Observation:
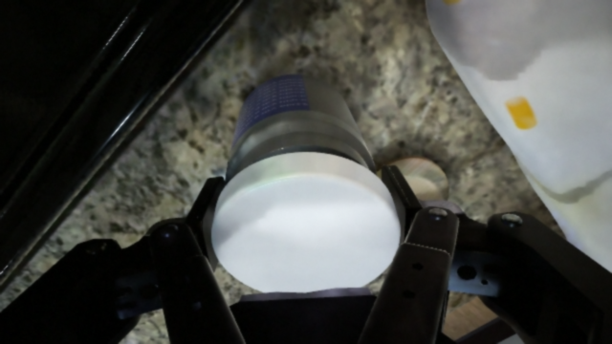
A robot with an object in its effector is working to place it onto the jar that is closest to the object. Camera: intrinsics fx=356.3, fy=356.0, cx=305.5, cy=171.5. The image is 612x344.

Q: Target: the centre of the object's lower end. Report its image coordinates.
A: [305, 223]
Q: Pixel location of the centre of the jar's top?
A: [304, 213]
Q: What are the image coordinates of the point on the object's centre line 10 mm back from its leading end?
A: [306, 245]
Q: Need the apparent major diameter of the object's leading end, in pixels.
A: 180 px
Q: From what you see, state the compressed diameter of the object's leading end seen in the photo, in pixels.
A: 126 px
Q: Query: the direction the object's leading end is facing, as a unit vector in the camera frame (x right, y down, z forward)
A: [-0.01, -0.63, 0.78]
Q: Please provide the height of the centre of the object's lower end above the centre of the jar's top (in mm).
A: 5.6 mm
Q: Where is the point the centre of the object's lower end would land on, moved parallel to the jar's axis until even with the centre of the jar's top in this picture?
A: [304, 214]
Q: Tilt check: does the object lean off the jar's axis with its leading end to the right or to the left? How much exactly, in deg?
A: right, 3°
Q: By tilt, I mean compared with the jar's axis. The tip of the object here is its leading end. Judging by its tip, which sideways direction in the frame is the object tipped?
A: Right
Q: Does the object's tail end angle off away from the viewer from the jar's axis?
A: yes
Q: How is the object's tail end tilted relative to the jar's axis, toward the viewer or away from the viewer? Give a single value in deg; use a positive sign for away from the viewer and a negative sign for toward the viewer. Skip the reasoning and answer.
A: 8
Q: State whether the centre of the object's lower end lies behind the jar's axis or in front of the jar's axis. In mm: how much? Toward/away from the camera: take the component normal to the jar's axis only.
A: behind, 0.4 mm
